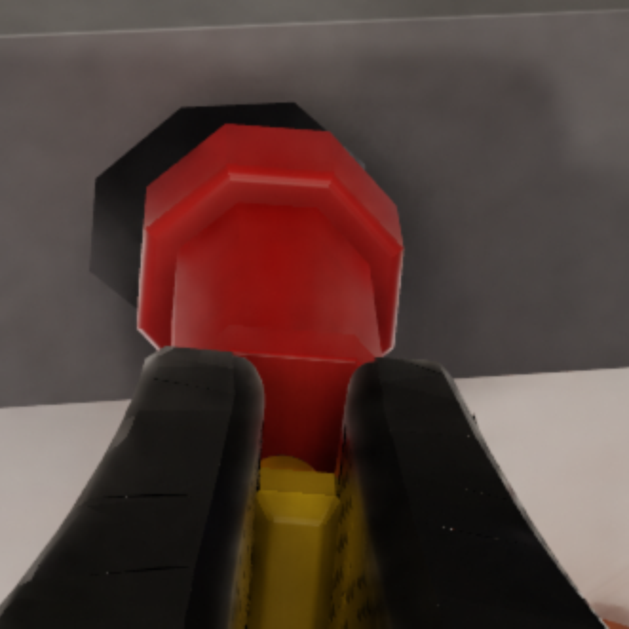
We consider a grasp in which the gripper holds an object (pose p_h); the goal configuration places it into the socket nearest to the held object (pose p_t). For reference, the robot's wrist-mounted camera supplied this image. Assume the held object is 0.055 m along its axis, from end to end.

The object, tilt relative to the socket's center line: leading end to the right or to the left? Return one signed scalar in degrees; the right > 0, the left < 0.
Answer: 6

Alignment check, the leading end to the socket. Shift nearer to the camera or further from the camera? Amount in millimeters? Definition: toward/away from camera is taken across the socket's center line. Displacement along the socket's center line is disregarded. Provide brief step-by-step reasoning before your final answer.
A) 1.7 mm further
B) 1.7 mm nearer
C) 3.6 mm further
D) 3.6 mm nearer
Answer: Leading end at (266,239), socket at (227,218)
Gap along the axis ≈ 6.0 mm
Pushed straight in, it lands at (251,192)
Its miss has a component of 16.8 px nearer to the camera
Scale that way ≈ 10.08 px/mm
Offset = 16.8 / 10.08 = 1.7 mm
Answer: A

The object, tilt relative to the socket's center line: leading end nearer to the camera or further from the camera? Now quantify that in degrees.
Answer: 17° further
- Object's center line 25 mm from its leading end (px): (275,386)
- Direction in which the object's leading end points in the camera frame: [0.03, -0.22, 0.97]
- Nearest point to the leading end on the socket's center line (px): (242,265)
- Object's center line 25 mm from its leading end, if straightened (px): (342,462)
